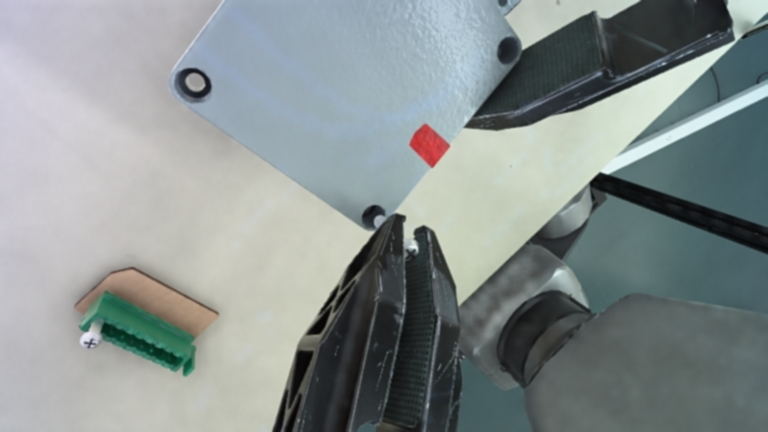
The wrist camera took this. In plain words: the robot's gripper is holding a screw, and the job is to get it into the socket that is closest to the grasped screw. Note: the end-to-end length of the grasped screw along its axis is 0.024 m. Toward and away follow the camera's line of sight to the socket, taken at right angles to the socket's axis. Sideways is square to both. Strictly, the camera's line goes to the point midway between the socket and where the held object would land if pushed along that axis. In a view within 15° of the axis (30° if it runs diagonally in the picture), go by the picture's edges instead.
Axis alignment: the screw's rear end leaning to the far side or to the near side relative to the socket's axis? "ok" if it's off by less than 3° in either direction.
ok
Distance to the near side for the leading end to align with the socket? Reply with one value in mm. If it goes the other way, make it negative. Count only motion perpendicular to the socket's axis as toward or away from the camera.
1.7
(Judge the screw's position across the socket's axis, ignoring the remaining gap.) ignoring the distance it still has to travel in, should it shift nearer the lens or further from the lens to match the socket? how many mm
nearer the lens, 1.7 mm
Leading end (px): (378, 220)
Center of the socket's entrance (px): (373, 216)
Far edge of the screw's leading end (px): (382, 224)
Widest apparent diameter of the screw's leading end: 13 px
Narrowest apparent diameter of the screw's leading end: 11 px
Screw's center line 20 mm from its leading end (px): (404, 247)
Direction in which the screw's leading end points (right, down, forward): [-0.38, -0.38, 0.84]
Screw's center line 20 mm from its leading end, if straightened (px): (405, 247)
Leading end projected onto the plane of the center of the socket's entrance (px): (377, 218)
